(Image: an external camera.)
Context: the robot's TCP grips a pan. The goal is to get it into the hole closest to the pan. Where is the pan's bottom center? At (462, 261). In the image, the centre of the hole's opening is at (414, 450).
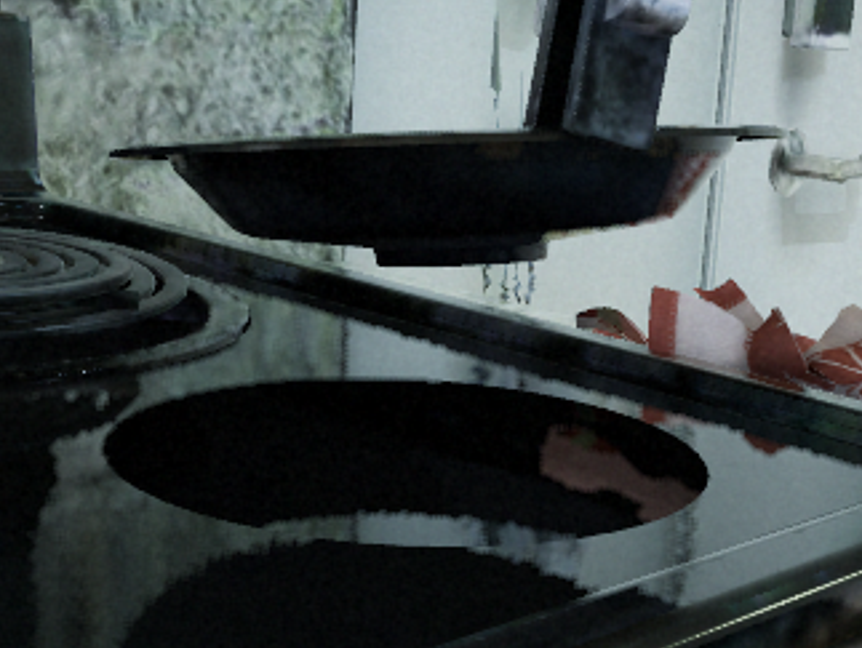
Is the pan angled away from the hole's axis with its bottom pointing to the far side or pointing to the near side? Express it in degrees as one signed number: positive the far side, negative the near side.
-6
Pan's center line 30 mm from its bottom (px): (456, 155)
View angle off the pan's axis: 87°
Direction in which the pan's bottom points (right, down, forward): [0.03, 0.98, 0.18]
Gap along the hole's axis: 54.6 mm
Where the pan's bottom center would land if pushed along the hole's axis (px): (452, 444)
